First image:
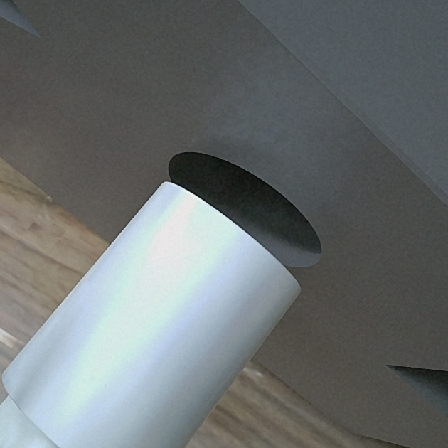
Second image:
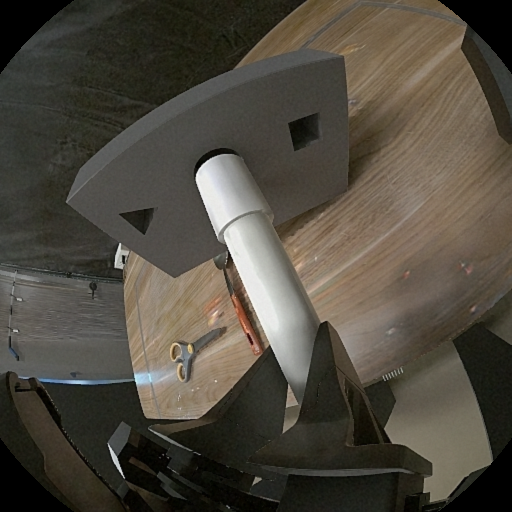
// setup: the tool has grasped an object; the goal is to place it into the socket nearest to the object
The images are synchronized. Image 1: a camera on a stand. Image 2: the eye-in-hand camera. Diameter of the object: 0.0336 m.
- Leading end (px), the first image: (231, 237)
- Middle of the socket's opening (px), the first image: (242, 212)
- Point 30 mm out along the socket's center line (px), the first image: (156, 341)
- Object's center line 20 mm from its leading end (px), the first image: (165, 321)
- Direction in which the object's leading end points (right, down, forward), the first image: [0.61, -0.76, 0.23]
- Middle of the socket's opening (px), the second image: (219, 171)
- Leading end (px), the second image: (220, 173)
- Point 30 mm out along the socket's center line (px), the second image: (231, 197)
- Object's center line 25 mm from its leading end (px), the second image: (234, 202)
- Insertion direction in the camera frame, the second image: [-0.35, -0.78, 0.51]
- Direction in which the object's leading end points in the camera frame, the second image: [-0.40, -0.86, 0.30]
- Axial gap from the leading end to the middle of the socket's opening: 6.3 mm
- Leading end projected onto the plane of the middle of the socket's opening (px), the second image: (218, 168)
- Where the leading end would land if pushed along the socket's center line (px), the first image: (248, 212)

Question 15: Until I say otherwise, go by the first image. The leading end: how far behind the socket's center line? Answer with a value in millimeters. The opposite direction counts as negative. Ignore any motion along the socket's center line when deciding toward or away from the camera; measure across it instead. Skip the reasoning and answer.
-2.1

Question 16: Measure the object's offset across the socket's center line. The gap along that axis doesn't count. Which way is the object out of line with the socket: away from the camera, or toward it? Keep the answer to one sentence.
It is out of line toward the camera.

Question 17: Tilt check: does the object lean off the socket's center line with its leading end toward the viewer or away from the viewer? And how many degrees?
12° toward

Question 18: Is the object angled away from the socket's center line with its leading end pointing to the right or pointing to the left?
Right
